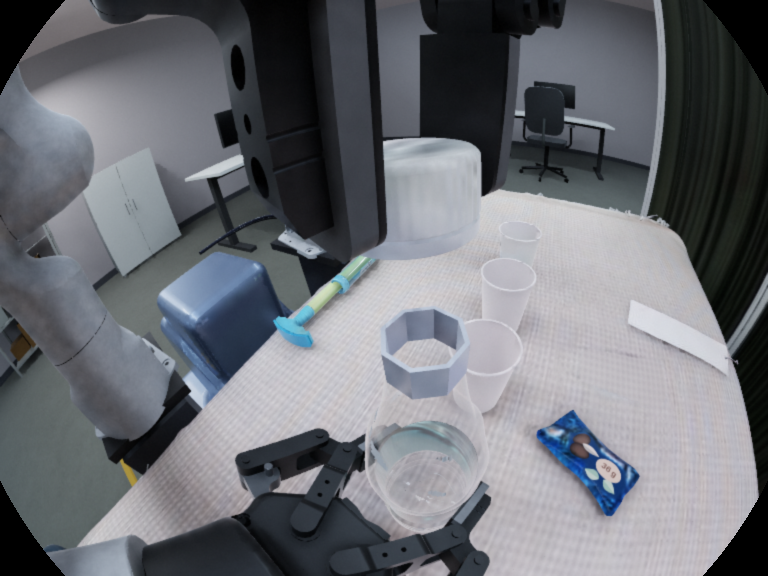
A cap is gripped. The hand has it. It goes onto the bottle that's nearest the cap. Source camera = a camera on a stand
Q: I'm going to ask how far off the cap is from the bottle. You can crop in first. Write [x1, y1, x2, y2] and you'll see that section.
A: [230, 90, 610, 470]
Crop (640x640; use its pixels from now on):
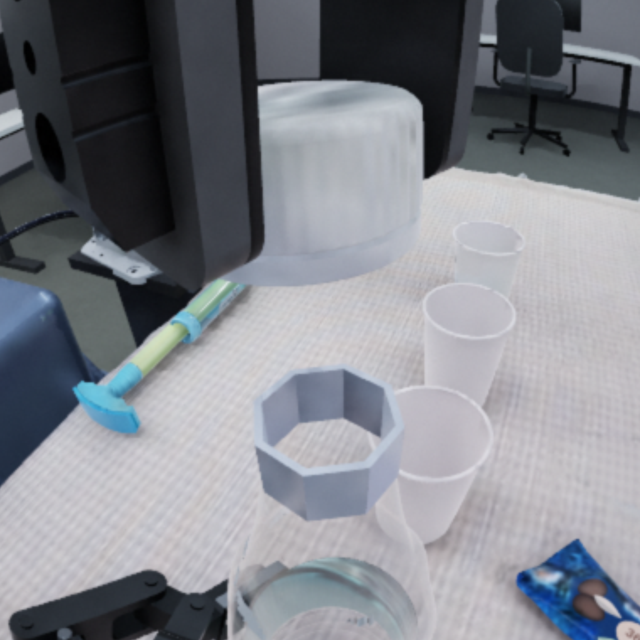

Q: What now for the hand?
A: Move the cap 1.9 mm right and 2.0 mm toward the camera. Then guide it straight on.
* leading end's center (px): [299, 225]
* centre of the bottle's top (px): [326, 413]
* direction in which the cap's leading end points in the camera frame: [0.12, 0.81, 0.58]
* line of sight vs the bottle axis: 43°
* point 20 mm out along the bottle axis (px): [320, 315]
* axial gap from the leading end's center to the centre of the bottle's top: 33.2 mm
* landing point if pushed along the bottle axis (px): [314, 406]
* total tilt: 1°
